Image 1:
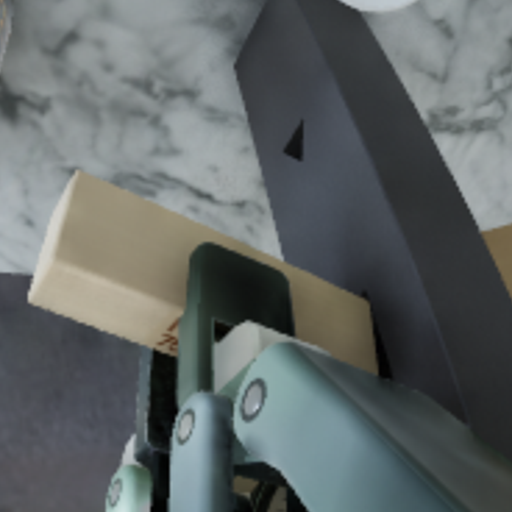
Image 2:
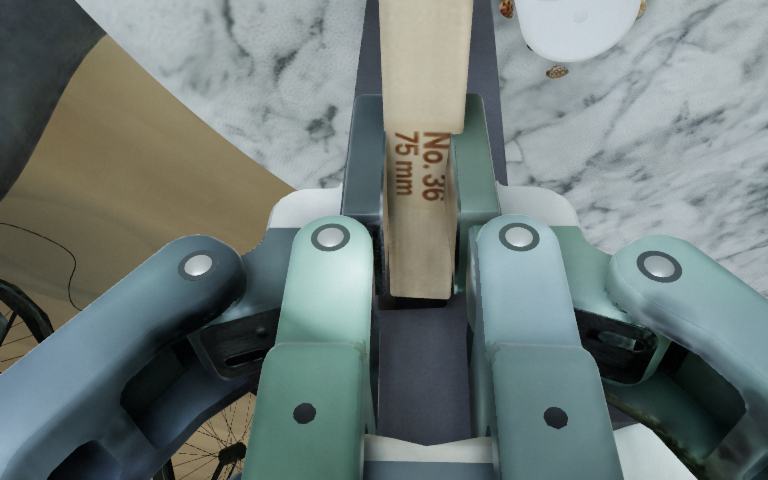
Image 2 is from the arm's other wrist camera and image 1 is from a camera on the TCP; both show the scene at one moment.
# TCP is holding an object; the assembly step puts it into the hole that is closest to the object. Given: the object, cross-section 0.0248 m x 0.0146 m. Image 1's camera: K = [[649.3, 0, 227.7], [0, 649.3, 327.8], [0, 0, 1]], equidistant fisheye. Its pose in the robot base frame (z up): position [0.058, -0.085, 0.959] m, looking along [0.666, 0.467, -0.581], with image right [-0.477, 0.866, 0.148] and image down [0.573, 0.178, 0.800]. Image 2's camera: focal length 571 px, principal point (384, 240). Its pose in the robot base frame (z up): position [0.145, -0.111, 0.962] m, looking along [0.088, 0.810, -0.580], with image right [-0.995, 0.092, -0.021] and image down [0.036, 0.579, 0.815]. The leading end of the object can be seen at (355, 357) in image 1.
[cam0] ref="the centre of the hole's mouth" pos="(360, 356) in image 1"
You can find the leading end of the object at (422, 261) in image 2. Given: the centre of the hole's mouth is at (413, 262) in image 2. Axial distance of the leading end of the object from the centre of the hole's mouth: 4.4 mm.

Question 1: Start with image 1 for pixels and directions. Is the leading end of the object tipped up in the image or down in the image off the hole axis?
Down
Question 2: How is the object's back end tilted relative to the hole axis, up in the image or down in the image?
Up
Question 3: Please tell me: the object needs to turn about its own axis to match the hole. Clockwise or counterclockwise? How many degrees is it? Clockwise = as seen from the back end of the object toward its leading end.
Counterclockwise, 1.3°
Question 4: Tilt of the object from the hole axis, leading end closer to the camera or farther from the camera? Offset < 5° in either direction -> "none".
none
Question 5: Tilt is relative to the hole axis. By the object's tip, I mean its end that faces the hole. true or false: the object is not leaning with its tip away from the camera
false
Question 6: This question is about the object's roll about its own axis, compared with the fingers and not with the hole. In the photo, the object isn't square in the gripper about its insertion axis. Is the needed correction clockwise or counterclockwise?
Counterclockwise
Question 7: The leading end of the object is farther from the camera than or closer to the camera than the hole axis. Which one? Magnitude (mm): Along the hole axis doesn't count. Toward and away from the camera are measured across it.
Closer, 4.4 mm
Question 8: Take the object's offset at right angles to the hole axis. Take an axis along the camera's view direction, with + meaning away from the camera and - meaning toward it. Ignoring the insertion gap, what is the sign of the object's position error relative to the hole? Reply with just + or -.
-
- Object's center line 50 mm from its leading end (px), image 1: (165, 279)
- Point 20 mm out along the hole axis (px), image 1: (289, 348)
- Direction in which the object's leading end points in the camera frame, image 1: [0.85, 0.34, 0.40]
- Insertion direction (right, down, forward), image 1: [0.91, 0.11, 0.39]
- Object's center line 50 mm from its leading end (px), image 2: (426, 89)
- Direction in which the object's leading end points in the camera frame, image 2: [0.03, 0.70, 0.71]
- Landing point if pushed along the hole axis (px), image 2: (425, 270)
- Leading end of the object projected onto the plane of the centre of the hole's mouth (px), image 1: (370, 359)
